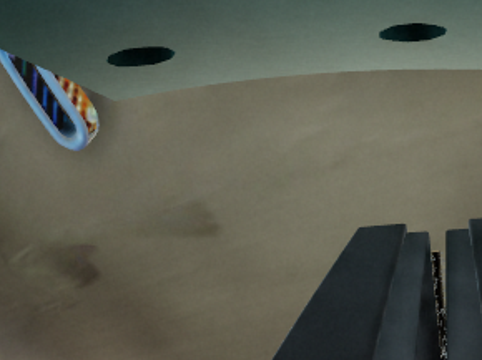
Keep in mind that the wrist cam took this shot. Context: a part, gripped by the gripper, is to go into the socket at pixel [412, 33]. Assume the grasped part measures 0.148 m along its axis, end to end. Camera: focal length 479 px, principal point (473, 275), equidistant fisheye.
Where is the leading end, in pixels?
(435, 251)
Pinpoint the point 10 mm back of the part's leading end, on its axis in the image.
(441, 319)
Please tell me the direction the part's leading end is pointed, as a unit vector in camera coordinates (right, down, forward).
[-0.06, -0.94, -0.32]
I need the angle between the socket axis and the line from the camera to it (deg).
74°
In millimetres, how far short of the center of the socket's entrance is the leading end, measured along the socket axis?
26 mm
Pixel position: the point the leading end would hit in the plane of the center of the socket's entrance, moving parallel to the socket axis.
(422, 56)
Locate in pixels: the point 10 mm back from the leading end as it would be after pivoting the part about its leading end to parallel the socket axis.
(441, 321)
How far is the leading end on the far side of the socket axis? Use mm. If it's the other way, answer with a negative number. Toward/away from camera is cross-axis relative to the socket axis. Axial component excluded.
12
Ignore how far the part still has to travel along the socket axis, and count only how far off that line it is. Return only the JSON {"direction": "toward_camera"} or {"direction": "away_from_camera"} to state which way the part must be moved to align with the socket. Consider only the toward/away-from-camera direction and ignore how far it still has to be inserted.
{"direction": "toward_camera"}
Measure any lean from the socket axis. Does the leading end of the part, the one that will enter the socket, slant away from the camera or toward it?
toward
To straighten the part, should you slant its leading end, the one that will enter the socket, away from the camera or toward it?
away
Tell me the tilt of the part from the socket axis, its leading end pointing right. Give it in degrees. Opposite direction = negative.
0
